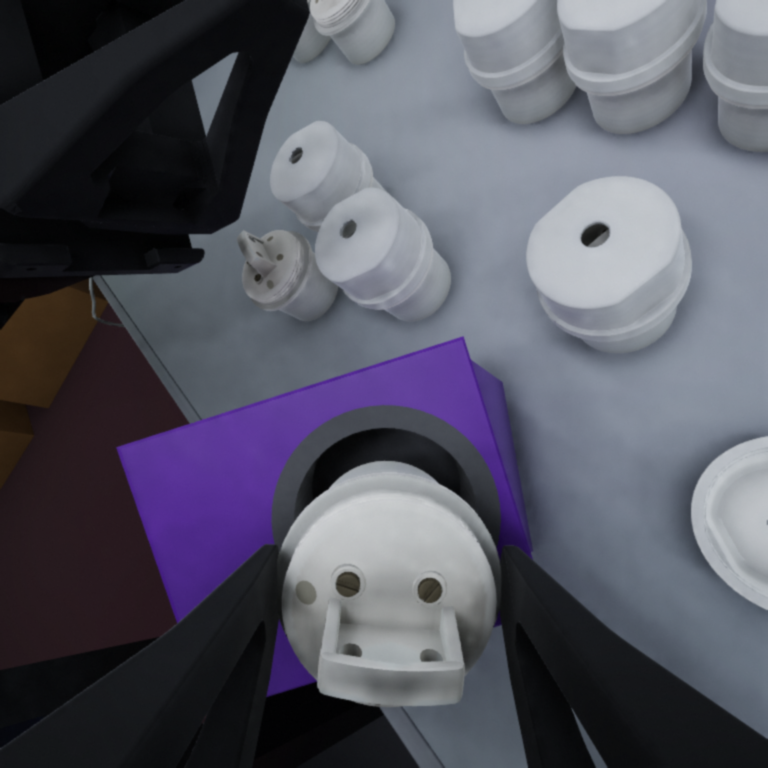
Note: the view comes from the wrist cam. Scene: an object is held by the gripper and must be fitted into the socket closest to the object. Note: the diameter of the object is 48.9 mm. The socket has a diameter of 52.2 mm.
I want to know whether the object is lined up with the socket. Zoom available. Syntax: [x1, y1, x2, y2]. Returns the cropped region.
[190, 340, 610, 760]
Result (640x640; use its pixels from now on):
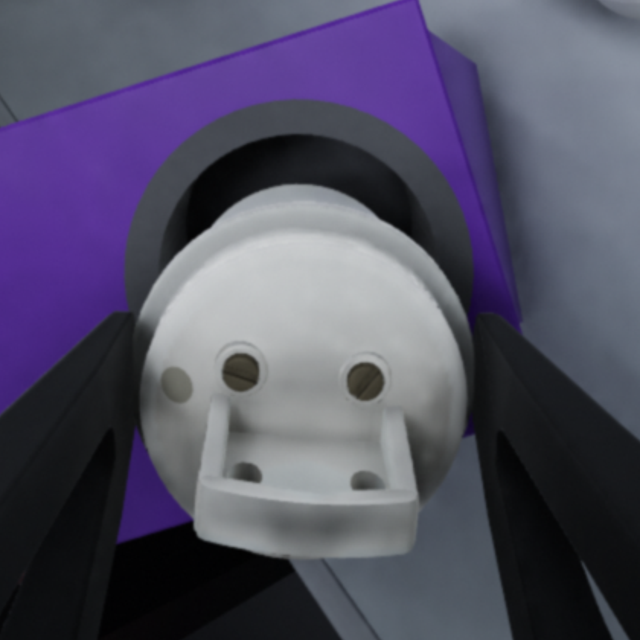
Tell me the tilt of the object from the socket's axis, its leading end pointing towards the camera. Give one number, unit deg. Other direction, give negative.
1
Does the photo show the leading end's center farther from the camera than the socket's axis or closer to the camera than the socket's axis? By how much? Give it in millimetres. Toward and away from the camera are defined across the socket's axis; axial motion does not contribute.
farther, 2.6 mm
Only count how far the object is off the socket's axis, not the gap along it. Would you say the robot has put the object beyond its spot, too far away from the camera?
Yes
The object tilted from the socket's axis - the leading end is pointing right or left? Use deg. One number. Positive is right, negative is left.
-1
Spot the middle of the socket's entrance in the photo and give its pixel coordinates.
(298, 273)
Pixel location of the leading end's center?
(298, 289)
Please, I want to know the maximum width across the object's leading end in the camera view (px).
216 px
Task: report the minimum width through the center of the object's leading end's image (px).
209 px
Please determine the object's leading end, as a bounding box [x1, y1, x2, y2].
[190, 182, 406, 393]
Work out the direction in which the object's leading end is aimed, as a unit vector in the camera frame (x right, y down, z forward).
[-0.01, -0.07, 1.00]
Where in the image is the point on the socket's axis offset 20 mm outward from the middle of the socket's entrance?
(298, 314)
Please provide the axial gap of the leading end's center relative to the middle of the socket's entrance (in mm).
1.2 mm
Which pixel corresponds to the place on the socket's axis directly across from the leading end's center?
(298, 275)
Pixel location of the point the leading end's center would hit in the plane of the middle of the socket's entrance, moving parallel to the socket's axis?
(298, 287)
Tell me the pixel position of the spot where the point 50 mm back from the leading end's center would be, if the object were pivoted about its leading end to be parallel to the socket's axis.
(296, 439)
